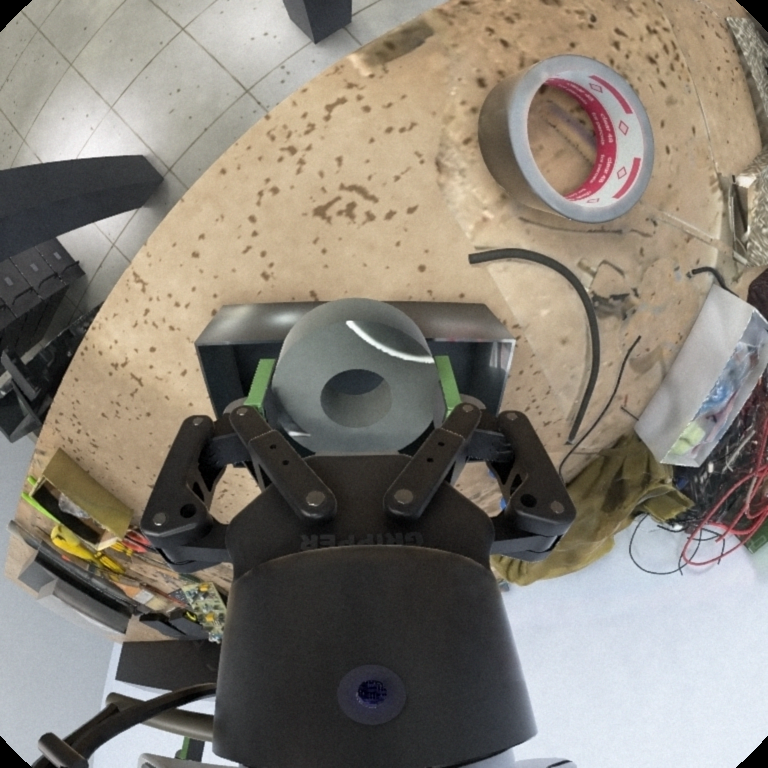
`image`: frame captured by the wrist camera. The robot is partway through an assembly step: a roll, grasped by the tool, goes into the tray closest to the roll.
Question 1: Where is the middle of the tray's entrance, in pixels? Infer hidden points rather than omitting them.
(358, 411)
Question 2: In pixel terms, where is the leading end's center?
(355, 368)
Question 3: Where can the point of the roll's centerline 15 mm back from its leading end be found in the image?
(355, 384)
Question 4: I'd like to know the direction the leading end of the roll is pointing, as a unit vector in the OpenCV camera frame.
[-0.09, -0.55, 0.83]
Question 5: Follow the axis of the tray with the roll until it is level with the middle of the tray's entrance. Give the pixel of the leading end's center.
(354, 363)
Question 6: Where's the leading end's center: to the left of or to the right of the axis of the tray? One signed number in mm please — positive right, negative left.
-1
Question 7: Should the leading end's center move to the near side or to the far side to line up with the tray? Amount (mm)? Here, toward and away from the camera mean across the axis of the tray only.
33 mm to the far side
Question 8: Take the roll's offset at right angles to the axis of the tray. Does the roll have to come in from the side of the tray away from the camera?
No
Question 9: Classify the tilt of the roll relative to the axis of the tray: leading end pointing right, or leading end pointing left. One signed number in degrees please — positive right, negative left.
0
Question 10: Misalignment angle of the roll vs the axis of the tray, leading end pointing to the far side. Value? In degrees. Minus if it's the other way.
0
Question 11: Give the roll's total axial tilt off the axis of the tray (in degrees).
0
